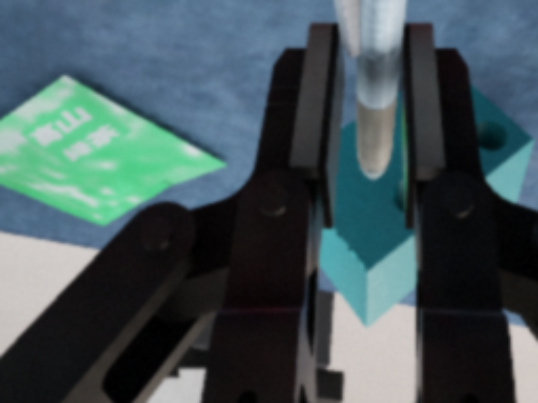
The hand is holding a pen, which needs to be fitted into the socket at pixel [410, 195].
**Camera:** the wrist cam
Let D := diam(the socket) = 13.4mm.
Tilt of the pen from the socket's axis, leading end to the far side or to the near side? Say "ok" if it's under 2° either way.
far side

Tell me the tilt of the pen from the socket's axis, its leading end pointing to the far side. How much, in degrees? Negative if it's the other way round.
12

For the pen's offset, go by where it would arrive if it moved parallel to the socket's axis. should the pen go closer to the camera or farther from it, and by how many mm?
farther from the camera, 11.0 mm

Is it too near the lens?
Yes
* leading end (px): (373, 172)
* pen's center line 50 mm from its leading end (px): (376, 100)
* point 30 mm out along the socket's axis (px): (415, 145)
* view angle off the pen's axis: 20°
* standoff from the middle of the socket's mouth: 30.5 mm
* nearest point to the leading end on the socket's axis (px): (415, 144)
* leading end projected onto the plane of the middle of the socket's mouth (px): (372, 222)
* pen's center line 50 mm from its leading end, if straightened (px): (375, 66)
